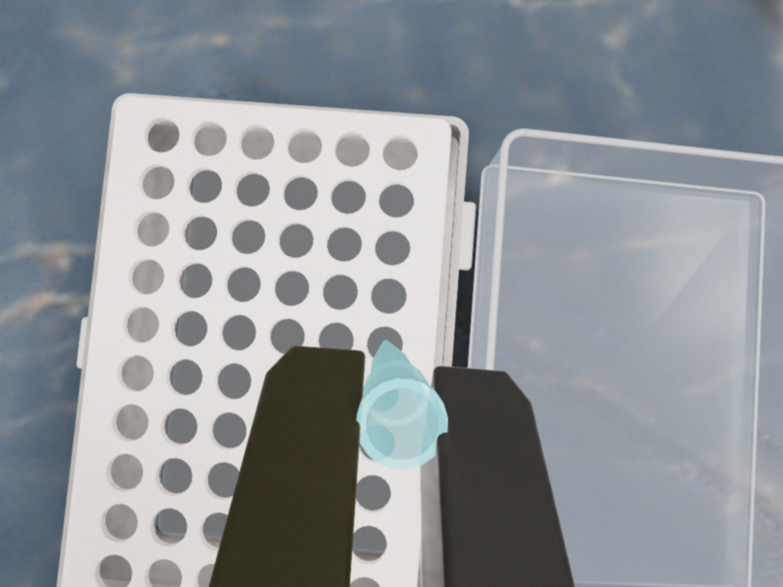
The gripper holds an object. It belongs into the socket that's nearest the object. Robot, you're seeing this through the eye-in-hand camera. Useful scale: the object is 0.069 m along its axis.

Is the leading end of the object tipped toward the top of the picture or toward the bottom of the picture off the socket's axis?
up
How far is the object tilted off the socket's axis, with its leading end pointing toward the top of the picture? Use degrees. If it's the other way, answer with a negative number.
6
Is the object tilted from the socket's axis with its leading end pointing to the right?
no
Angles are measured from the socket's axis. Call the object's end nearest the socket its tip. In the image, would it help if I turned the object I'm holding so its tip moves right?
Yes
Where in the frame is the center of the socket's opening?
(384, 344)
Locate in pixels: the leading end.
(385, 343)
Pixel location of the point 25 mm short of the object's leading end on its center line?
(389, 360)
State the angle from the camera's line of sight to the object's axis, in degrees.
7 degrees
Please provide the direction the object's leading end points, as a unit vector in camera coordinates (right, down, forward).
[-0.03, -0.04, 1.00]
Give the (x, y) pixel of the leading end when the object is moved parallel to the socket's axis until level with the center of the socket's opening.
(386, 343)
